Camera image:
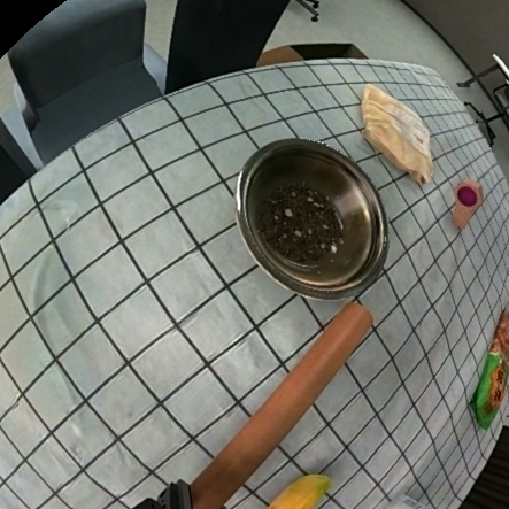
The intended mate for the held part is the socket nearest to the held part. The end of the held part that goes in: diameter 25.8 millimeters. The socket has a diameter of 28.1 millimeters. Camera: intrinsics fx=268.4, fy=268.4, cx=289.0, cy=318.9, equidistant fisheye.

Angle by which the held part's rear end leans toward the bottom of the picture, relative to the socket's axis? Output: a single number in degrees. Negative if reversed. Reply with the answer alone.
1
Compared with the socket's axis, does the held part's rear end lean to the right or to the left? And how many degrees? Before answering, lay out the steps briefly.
Leading end at (359, 313)
50 mm back along its center line: (320, 364)
If it were straight, that would be at (315, 359)
The difference has a component of 6.3 px to the right
At about 1.43 px/mm, that's 6.3 / 1.43 = 4.4 mm
Its rear end leans asin(4.4 / 50) = 5° that way, so its leading end points to the left
Answer: right, 5 degrees
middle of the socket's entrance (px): (467, 196)
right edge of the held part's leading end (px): (373, 323)
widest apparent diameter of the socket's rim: 21 px
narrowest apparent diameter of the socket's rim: 17 px
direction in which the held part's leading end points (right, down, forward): [0.63, -0.70, 0.33]
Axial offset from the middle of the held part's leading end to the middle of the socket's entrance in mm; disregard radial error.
Can't tell exactly from this far: roughly 222 to 263 mm. A closer look would settle it.
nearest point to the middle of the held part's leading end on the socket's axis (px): (367, 319)
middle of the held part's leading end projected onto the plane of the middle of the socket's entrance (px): (462, 194)
